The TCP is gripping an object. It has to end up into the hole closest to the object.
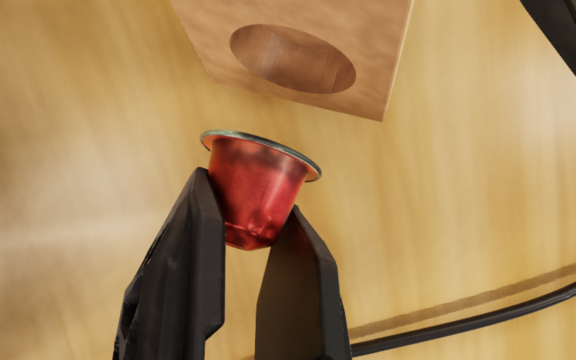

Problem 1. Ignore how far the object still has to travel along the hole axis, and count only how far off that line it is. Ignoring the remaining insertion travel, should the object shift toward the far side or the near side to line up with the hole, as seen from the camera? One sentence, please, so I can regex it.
It should shift toward the near side.
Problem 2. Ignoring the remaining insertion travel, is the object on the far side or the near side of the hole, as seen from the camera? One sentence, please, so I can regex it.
It is on the far side.
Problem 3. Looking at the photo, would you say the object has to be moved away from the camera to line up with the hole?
No
